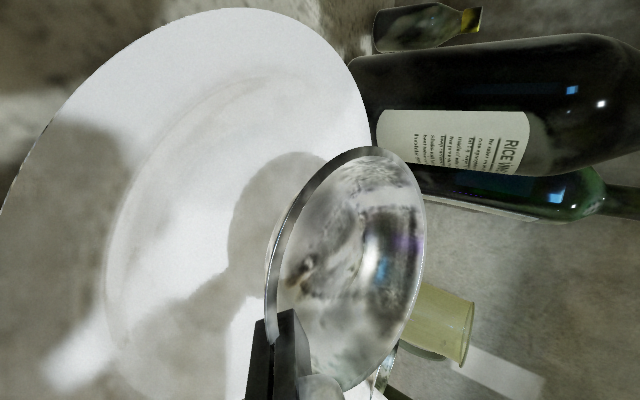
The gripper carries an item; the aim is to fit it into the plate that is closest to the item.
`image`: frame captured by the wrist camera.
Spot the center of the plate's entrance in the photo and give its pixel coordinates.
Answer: (298, 241)

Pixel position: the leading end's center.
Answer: (327, 251)

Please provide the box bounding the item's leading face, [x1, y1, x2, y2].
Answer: [271, 187, 367, 316]

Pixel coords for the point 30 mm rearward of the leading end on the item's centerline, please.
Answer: (369, 266)

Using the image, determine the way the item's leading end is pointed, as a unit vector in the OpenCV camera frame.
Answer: [-0.66, -0.09, 0.75]

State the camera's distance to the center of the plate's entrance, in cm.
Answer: 15.3 cm

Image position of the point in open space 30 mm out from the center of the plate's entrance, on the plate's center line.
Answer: (341, 257)

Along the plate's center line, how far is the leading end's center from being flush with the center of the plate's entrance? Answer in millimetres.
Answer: 21 mm

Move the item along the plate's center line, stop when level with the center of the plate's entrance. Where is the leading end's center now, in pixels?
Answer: (299, 241)

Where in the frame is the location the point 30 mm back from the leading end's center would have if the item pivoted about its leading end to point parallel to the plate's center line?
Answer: (376, 269)

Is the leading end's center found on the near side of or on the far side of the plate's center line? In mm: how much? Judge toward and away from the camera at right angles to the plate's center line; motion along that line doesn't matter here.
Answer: Far side, 1 mm

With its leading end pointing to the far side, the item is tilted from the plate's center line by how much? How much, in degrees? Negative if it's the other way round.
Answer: 18

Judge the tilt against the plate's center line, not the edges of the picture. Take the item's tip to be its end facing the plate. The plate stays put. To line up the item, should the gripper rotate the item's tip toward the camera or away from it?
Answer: Rotate the tip 18° toward the camera.

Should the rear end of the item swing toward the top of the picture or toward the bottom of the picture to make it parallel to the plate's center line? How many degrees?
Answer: 0°
